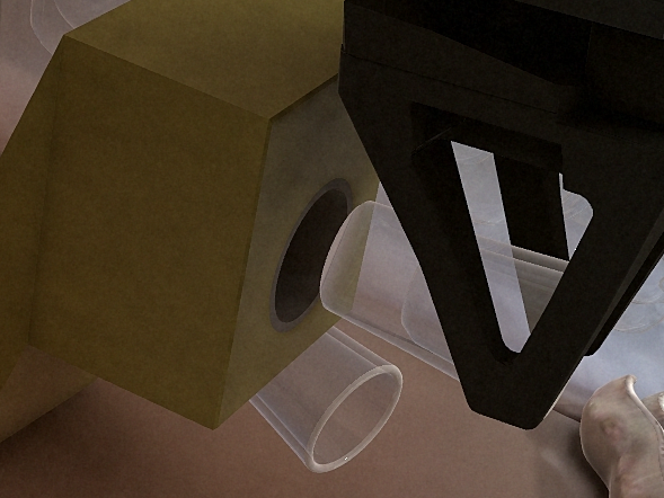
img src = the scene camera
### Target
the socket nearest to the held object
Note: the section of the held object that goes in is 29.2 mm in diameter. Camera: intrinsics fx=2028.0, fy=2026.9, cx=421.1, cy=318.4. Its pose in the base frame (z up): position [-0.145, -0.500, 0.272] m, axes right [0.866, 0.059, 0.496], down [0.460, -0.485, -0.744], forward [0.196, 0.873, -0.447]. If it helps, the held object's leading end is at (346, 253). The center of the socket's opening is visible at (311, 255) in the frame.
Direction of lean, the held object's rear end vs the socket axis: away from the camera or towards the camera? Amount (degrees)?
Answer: away, 1.2°
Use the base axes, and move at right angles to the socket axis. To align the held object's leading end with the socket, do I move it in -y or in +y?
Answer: -y
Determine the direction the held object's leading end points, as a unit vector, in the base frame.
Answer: [-0.90, 0.35, -0.27]
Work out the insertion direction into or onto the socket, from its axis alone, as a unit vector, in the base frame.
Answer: [-0.89, 0.37, -0.28]
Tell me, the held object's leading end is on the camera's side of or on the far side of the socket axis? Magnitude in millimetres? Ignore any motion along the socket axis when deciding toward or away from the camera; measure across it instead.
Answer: far side, 0.2 mm
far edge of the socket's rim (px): (333, 264)
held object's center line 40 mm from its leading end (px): (519, 327)
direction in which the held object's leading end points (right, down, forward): [-0.89, -0.38, 0.25]
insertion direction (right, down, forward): [-0.88, -0.38, 0.27]
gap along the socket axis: 6.6 mm
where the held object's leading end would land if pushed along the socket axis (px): (318, 241)
